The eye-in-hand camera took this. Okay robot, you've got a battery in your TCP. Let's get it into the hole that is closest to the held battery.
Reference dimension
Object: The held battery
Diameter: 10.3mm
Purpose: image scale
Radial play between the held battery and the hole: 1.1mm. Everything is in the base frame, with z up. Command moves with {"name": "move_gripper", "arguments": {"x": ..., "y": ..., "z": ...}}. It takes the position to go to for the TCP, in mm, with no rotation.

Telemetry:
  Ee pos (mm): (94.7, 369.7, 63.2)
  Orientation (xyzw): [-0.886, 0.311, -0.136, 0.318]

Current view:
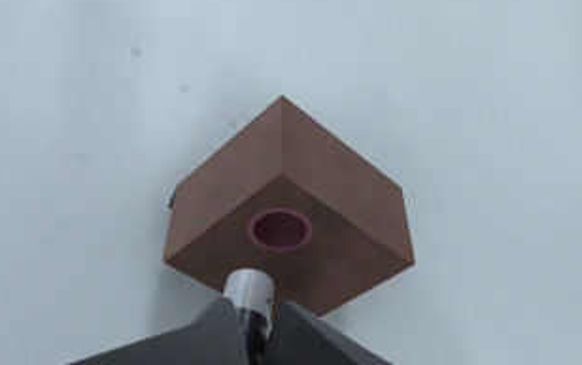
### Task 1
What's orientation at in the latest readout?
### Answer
[-0.886, 0.311, -0.136, 0.318]
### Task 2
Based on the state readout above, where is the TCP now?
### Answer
(94.7, 369.7, 63.2)
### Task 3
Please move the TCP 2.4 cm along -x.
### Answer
{"name": "move_gripper", "arguments": {"x": 70.7, "y": 369.7, "z": 63.2}}
